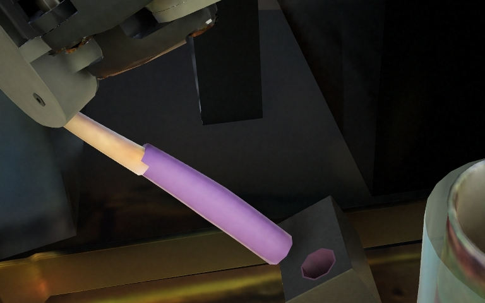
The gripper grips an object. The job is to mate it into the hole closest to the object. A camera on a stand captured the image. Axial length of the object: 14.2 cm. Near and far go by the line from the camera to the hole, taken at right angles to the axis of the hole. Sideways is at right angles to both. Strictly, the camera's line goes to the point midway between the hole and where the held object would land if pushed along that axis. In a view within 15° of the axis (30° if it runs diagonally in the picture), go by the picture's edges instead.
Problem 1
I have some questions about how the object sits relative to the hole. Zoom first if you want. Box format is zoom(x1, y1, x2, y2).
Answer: zoom(170, 83, 390, 303)
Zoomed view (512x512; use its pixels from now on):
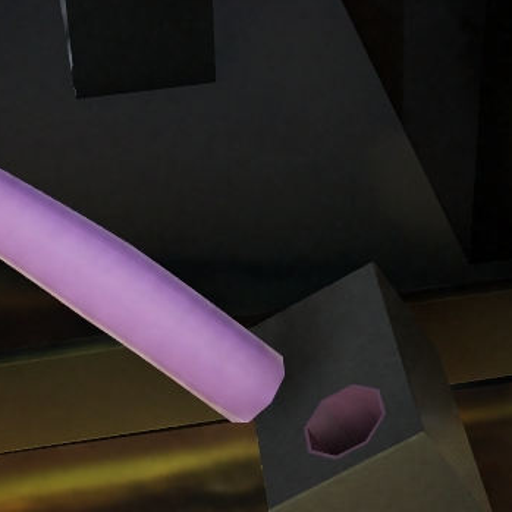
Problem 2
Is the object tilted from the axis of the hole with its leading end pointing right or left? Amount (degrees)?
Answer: Right, 12.6°
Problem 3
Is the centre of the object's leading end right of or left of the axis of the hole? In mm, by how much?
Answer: Left, 7.4 mm
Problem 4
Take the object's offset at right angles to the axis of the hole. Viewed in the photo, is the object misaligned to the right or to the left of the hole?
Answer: Left
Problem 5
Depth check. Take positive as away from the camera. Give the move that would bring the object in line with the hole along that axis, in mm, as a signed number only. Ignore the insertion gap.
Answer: -4.6
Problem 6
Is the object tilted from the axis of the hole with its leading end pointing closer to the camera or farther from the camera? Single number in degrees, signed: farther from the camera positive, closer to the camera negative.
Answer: -8.8
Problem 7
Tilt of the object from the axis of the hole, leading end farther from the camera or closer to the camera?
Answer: Closer
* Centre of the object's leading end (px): (257, 389)
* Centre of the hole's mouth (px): (344, 420)
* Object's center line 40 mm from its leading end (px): (62, 245)
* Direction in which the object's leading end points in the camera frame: [0.74, 0.58, 0.32]
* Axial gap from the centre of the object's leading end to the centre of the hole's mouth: 12.1 mm
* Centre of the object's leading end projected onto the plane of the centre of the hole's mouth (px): (296, 436)
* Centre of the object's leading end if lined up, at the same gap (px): (305, 373)
